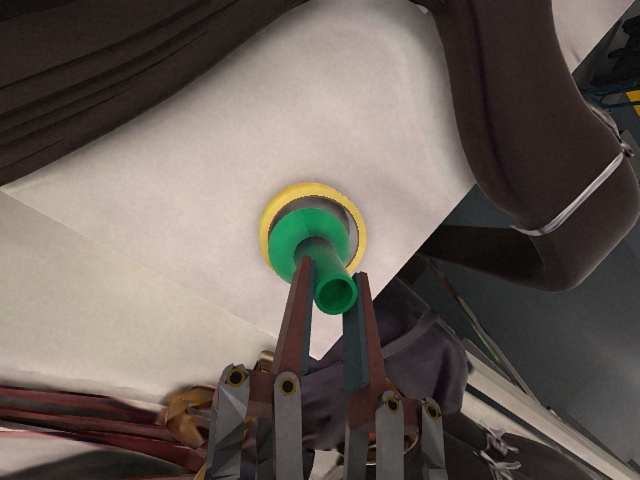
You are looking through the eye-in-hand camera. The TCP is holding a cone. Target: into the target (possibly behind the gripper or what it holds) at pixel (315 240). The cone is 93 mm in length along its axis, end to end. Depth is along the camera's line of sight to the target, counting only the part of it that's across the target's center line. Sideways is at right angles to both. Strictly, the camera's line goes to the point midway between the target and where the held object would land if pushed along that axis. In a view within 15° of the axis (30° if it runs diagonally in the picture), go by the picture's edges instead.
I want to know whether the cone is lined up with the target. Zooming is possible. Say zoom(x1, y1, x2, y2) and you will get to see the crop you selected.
zoom(200, 160, 430, 390)
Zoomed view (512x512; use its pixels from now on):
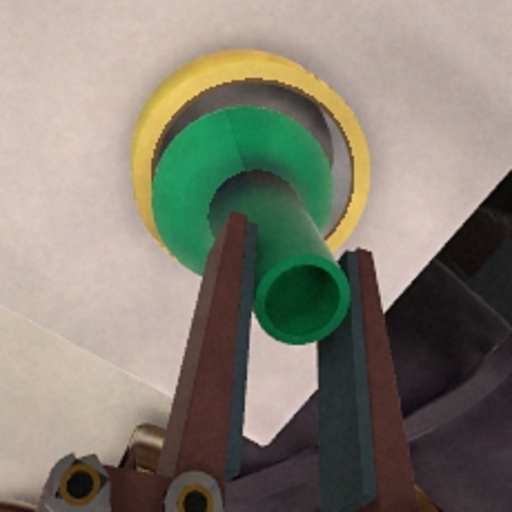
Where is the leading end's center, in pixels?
[244, 196]
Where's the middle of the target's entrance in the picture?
[256, 178]
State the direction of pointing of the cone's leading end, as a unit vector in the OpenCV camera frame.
[-0.18, -0.25, 0.95]
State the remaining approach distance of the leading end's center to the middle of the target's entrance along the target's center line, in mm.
Unclear from this far: probably 0 to 18 mm. A closer look would help.
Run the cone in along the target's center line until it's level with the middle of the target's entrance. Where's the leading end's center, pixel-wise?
[240, 188]
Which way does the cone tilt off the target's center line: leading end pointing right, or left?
left
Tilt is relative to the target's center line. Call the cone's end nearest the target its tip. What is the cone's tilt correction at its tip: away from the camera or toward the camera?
The tip needs 3° toward the camera.
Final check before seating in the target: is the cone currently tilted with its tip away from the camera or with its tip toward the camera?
It is tilted with its tip 3° away from the camera.
